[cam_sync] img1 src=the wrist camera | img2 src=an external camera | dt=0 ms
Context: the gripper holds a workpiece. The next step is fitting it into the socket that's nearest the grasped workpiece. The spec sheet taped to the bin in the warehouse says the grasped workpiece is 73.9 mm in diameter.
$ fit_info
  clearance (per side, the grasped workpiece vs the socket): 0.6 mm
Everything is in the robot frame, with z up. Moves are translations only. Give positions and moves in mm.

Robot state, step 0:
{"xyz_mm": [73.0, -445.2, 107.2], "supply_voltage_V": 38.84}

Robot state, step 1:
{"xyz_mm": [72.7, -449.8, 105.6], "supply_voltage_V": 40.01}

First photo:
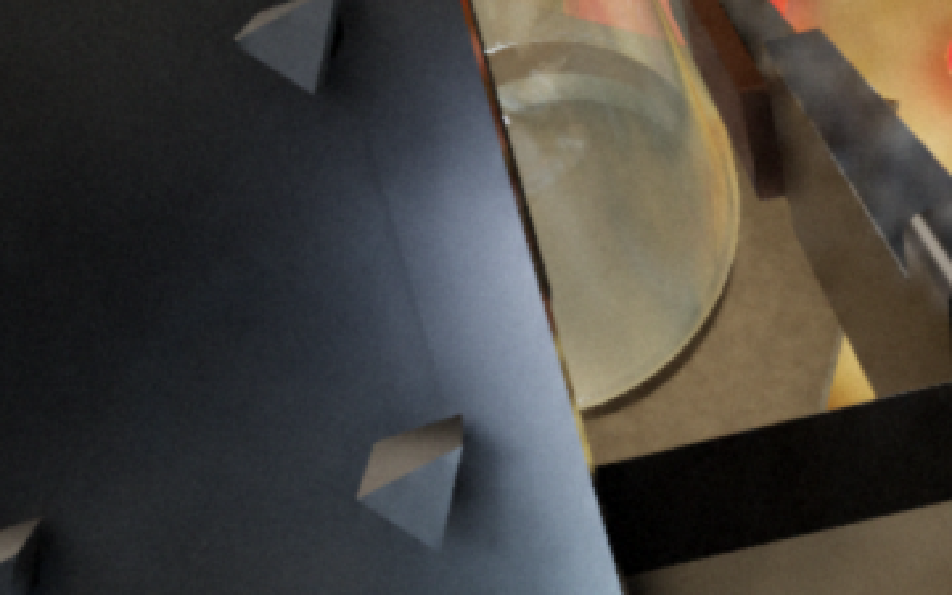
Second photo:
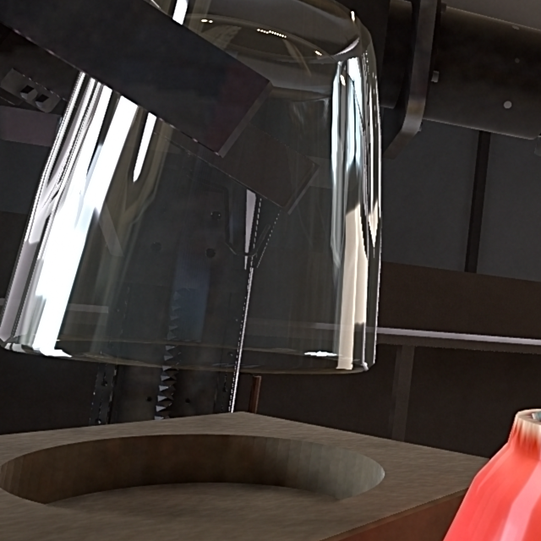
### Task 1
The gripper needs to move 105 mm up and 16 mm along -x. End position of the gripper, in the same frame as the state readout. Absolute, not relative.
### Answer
[56.7, -449.8, 210.6]
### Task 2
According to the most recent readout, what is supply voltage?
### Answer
40.01 V
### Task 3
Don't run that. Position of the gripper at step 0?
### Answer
[73.0, -445.2, 107.2]
